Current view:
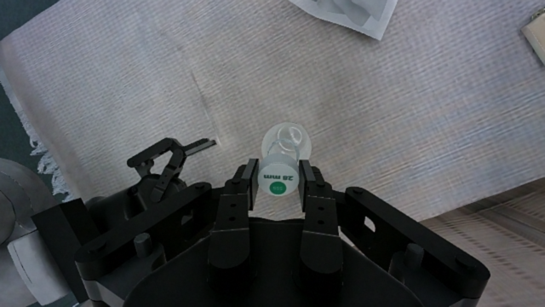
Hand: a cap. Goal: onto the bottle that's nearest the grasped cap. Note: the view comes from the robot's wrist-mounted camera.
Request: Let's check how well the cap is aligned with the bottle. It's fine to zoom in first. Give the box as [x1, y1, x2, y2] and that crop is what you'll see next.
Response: [220, 120, 320, 220]
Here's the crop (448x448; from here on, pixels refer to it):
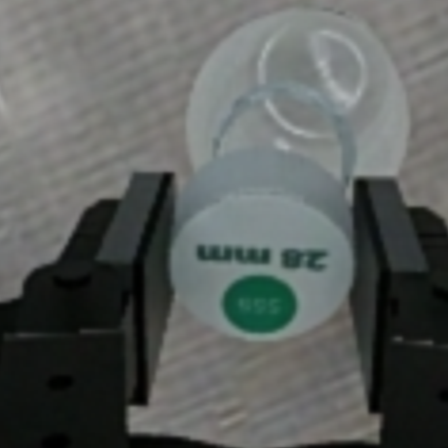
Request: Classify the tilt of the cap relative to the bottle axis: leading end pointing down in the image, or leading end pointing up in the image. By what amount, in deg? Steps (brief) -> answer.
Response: Leading end at (262, 223)
10 mm back along its center line: (261, 258)
If it were straight, that would be at (257, 236)
The difference has a component of 23.7 px down in the image
At about 6.07 px/mm, that's 23.7 / 6.07 = 3.9 mm
Its tail end leans asin(3.9 / 10) = 23° that way, so its leading end points up in the image
So: Up, 23°
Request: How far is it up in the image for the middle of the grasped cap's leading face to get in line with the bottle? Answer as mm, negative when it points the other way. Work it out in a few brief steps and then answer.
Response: Leading end at (262, 223), bottle at (278, 166)
Gap along the axis ≈ 33.9 mm
Pushed straight on, it lands at (277, 189)
Its miss has a component of 23.4 px down in the image
Scale that way ≈ 4.8 px/mm
Offset = 23.4 / 4.8 = 4.9 mm
So: 4.9
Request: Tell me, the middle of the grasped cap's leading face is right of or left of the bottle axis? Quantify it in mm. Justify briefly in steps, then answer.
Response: Leading end at (262, 223), bottle at (278, 166)
Gap along the axis ≈ 33.9 mm
Pushed straight on, it lands at (277, 189)
Its miss has a component of 1.0 px left
Scale that way ≈ 4.81 px/mm
Offset = 1.0 / 4.81 = 0.2 mm
So: Left, 0.2 mm
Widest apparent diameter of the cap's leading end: 179 px
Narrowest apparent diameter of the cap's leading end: 148 px
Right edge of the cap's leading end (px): (352, 222)
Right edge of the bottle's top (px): (342, 167)
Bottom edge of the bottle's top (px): (278, 229)
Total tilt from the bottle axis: 23°
